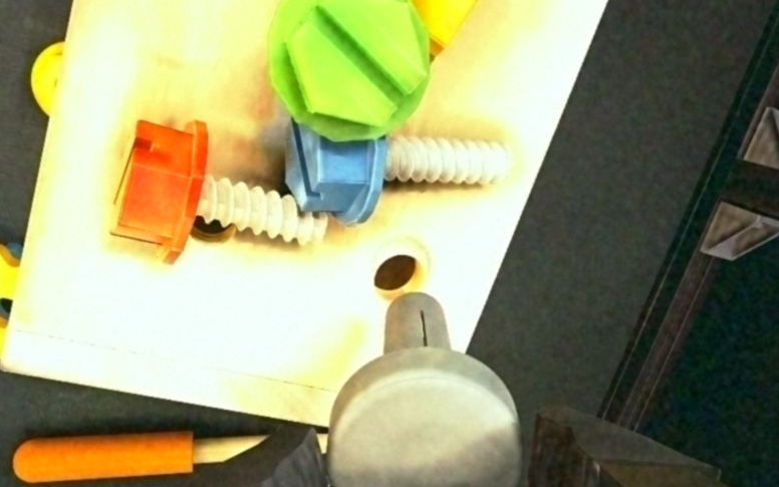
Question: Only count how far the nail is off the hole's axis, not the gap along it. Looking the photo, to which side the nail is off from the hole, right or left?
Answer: Left

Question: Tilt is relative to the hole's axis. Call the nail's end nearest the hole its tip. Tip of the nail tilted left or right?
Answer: Right

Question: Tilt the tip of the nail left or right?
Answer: Left

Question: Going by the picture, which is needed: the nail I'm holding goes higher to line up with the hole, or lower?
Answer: lower

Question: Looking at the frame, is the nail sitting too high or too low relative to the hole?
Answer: Too high
